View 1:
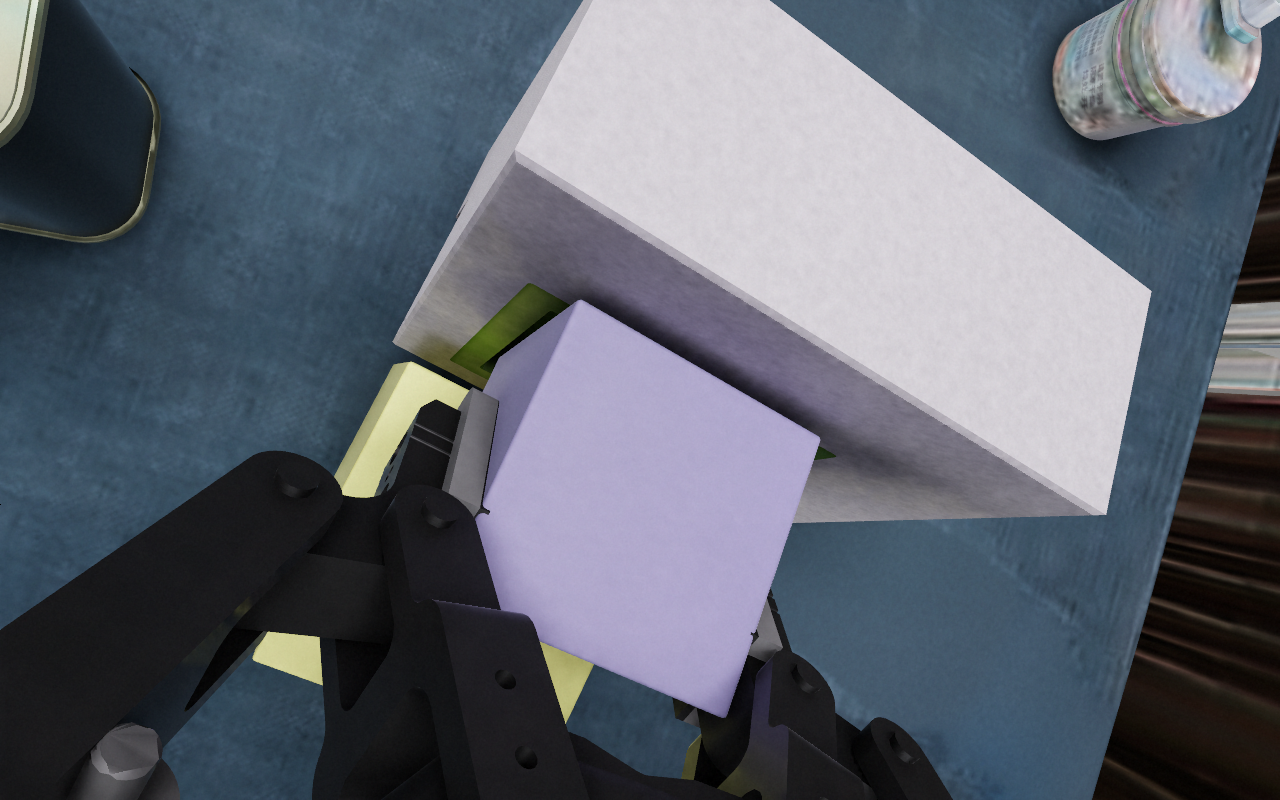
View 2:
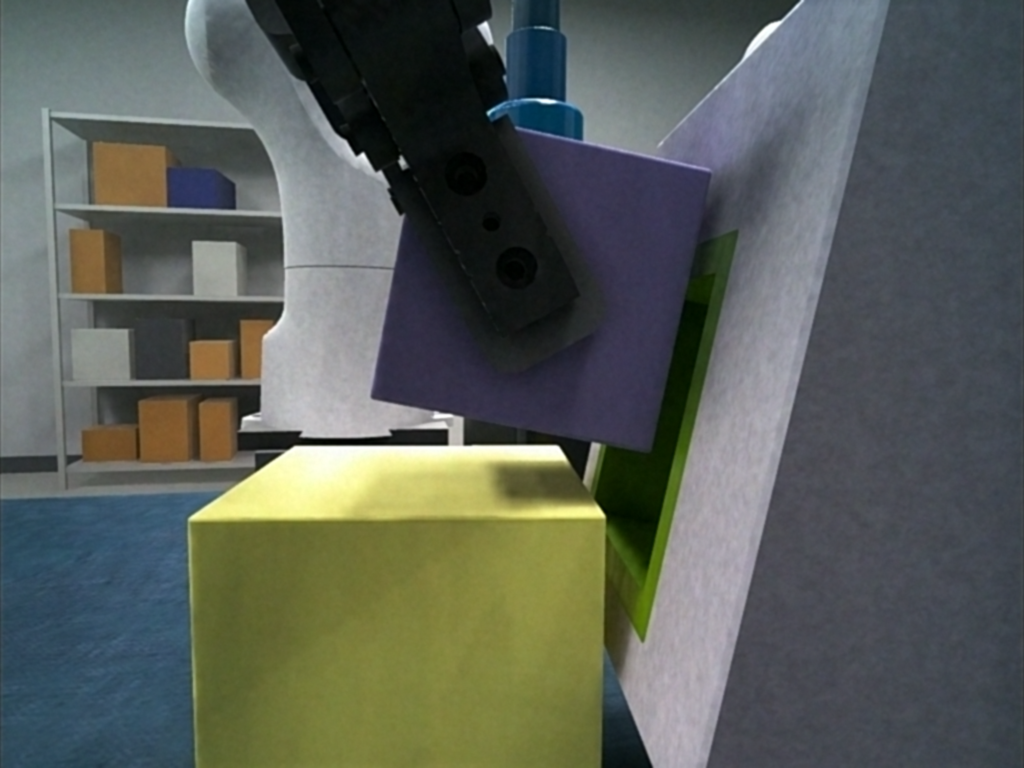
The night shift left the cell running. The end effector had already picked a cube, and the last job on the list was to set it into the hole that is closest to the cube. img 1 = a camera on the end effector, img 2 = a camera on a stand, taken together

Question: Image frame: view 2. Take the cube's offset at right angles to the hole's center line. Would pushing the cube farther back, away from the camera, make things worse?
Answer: Yes
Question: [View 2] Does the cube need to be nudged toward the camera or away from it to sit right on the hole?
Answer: Toward it
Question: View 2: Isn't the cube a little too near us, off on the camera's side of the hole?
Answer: No
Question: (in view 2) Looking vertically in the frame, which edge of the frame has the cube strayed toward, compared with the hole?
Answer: The top edge
